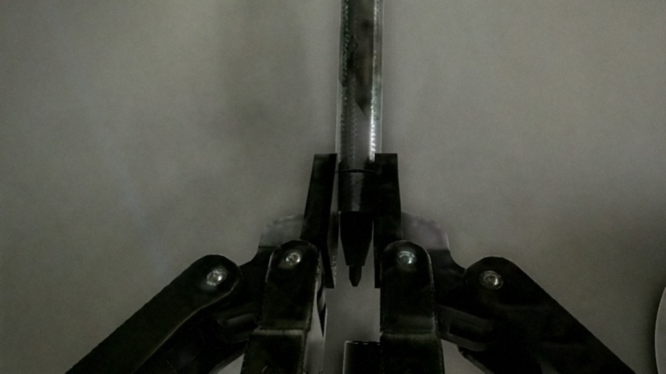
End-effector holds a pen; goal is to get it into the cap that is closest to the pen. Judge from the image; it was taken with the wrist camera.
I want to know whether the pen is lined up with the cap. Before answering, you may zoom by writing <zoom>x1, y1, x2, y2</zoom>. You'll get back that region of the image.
<zoom>260, 190, 430, 360</zoom>
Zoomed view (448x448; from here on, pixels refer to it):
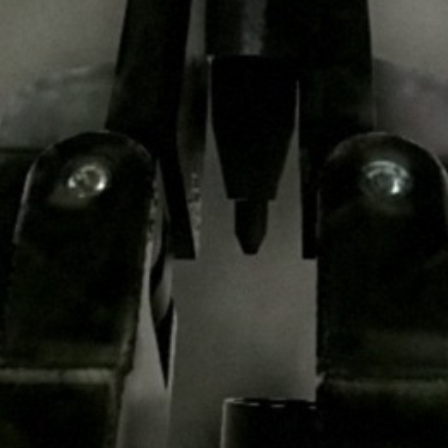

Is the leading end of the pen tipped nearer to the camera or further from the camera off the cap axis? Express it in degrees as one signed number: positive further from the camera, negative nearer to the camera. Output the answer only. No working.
8

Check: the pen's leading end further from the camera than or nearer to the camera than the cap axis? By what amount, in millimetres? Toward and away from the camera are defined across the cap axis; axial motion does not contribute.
Unclear from this view: somewhere between 3.0 mm nearer and 13.0 mm further. I'd look again from closer, or from another side.
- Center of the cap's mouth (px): (291, 403)
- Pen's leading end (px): (250, 256)
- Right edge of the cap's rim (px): (350, 406)
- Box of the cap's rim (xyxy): [232, 399, 349, 407]
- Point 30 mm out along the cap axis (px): (295, 148)
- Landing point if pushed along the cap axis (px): (246, 401)
